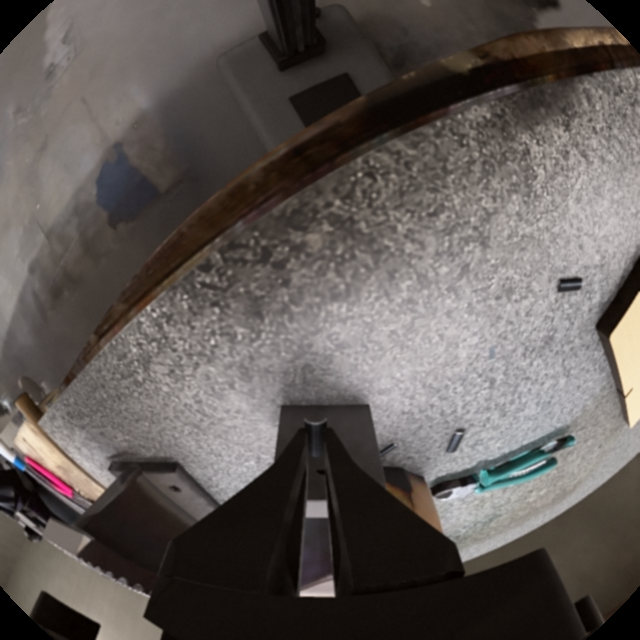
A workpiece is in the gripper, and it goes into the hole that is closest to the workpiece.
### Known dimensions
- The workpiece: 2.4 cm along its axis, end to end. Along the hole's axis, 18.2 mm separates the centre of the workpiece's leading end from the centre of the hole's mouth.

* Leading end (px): (316, 454)
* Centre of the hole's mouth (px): (324, 472)
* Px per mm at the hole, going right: 2.1
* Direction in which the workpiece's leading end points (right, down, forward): [0.01, 0.86, 0.51]
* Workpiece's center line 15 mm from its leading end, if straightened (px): (316, 432)
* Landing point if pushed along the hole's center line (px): (316, 476)
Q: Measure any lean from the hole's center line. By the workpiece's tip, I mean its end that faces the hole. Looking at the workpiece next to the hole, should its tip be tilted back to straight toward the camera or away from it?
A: Its tip should be tilted back toward the camera.
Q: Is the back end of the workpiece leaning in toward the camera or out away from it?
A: toward
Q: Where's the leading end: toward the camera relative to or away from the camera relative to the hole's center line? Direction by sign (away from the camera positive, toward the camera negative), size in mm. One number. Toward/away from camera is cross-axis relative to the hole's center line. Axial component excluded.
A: -2.5
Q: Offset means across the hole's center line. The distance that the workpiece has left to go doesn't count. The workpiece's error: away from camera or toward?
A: Toward the camera.
